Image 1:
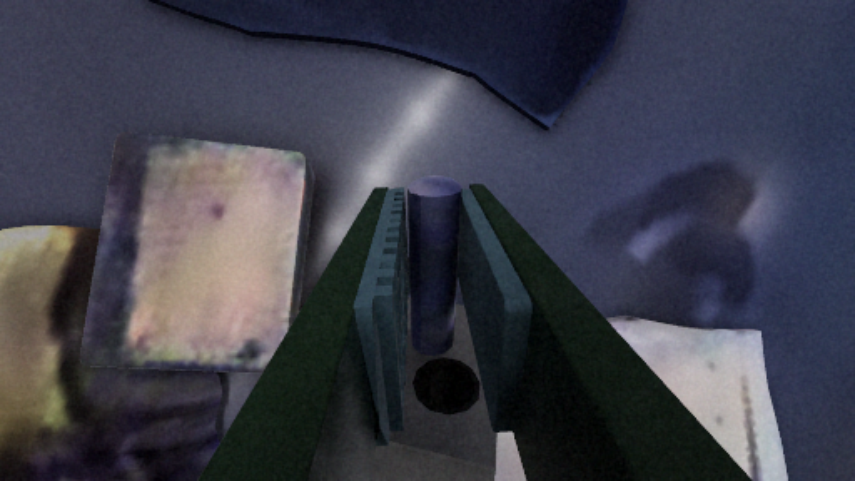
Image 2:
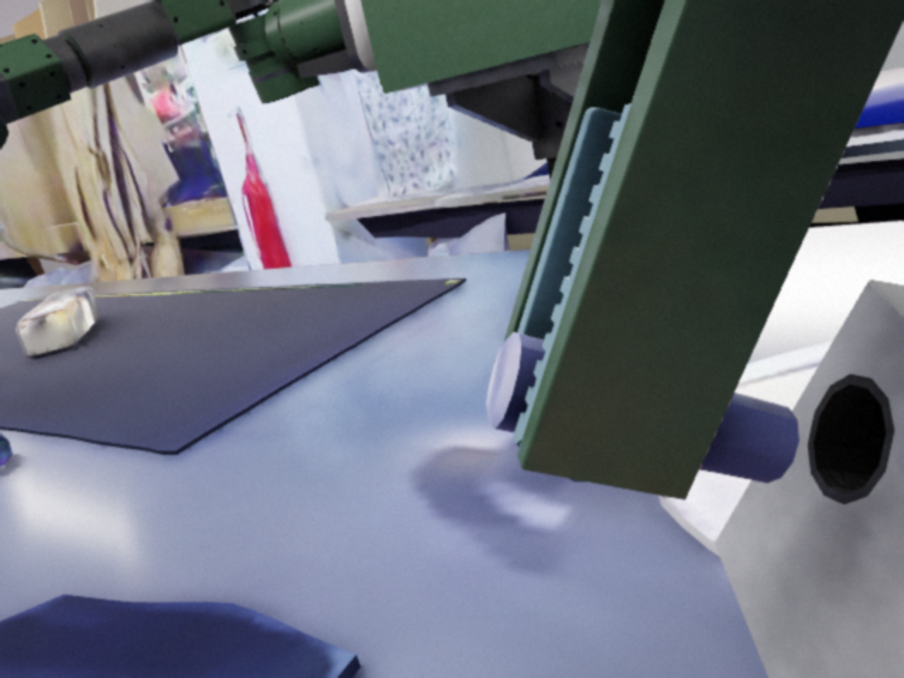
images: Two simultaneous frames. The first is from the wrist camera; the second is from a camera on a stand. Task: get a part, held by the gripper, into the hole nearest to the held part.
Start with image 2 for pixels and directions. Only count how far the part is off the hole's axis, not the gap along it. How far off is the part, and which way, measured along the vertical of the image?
2.5 mm toward the bottom

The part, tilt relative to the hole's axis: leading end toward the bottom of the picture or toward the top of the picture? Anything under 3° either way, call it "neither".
down

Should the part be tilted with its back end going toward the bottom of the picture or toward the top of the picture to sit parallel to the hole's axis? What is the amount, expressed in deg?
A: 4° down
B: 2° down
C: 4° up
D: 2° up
A

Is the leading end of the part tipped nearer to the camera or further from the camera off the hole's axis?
further

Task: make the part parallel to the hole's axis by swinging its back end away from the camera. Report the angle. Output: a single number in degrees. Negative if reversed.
3

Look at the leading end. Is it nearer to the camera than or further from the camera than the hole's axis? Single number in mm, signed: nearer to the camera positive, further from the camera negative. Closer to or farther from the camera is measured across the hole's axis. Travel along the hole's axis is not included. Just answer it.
3.9

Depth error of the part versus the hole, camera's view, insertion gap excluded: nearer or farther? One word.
nearer
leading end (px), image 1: (432,341)
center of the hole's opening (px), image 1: (446,383)
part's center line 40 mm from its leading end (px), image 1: (433,208)
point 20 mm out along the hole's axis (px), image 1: (449,326)
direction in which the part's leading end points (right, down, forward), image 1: [0.00, 0.90, 0.43]
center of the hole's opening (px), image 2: (847,438)
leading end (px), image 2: (778,444)
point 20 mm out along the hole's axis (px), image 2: (733,422)
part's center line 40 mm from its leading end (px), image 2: (538,392)
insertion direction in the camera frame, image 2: [0.98, 0.15, 0.11]
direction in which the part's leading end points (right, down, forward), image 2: [0.96, 0.22, 0.16]
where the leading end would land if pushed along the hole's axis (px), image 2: (861,456)
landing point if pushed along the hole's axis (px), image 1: (431,381)
